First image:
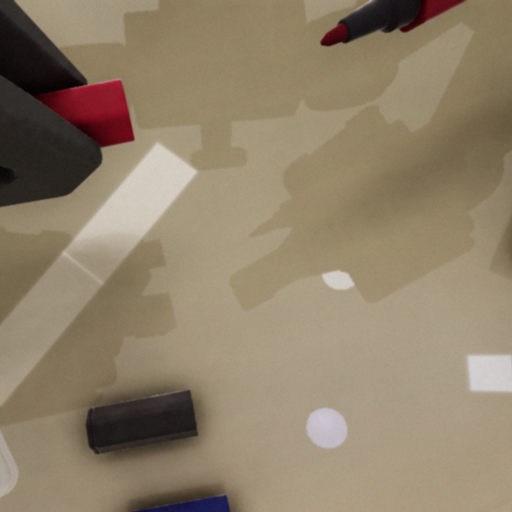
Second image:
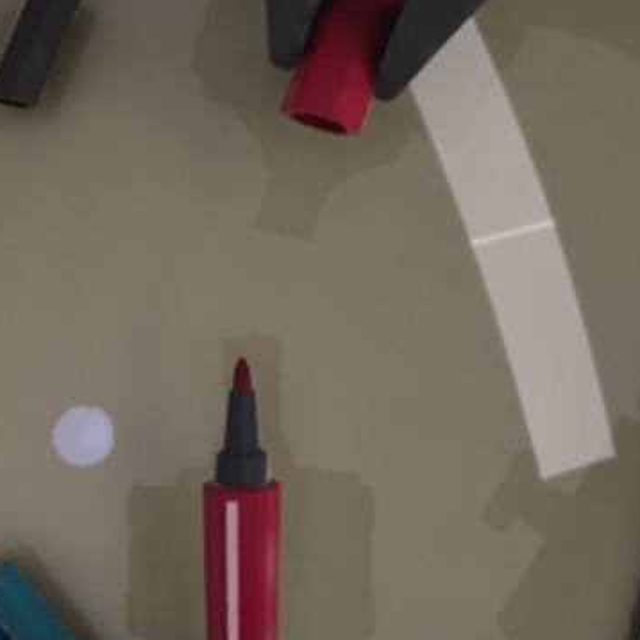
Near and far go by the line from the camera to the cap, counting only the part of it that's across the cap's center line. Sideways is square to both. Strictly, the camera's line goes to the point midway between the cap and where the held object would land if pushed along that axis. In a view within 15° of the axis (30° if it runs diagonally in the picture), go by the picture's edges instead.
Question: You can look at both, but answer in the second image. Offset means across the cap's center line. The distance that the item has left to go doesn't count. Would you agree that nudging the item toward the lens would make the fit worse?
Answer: Yes

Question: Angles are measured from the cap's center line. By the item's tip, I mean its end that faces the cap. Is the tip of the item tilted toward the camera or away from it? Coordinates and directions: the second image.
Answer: away

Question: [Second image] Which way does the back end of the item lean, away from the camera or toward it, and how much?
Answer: Toward the camera, 2 degrees.

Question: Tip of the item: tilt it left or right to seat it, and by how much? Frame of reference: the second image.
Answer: Right by 16°

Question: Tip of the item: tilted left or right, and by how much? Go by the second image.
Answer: Left by 16°

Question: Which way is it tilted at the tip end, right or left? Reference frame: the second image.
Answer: left
